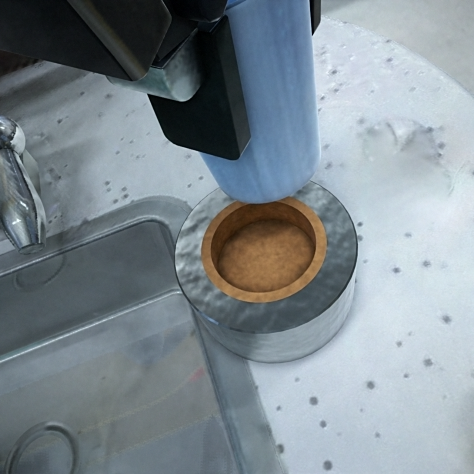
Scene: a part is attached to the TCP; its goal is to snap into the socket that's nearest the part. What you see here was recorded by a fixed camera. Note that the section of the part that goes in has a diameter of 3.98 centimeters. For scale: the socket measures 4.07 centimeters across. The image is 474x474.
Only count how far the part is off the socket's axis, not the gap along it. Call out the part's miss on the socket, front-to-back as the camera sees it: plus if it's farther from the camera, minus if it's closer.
+16.7 mm
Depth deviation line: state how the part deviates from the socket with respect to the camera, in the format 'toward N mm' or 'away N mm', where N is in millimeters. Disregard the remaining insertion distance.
away 16.7 mm
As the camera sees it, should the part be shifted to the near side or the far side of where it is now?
the near side
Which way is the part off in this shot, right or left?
It's off to the right.
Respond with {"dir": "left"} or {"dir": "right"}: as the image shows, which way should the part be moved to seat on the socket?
{"dir": "left"}
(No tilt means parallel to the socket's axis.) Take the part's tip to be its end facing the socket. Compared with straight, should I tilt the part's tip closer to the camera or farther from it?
Farther from the camera.
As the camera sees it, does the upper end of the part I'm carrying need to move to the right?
Yes
